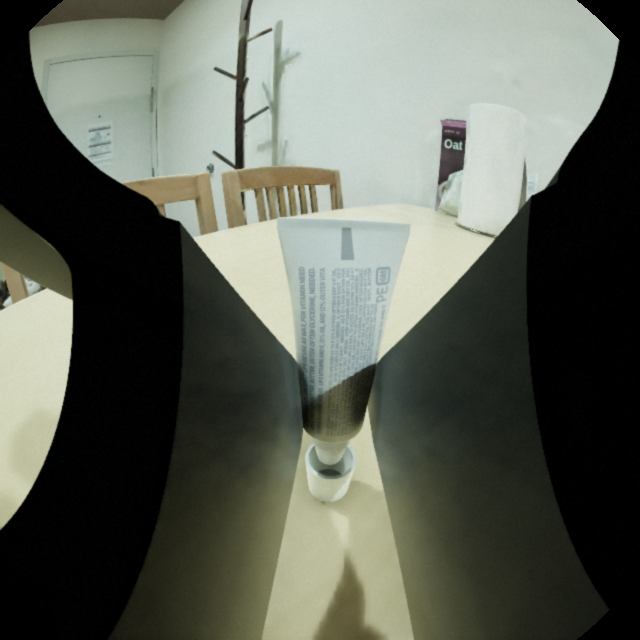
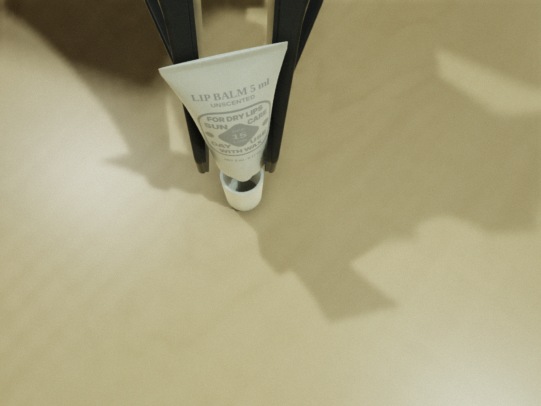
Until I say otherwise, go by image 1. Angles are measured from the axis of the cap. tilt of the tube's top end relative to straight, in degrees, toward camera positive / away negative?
-4.3°
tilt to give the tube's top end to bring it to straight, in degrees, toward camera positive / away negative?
+4.3°
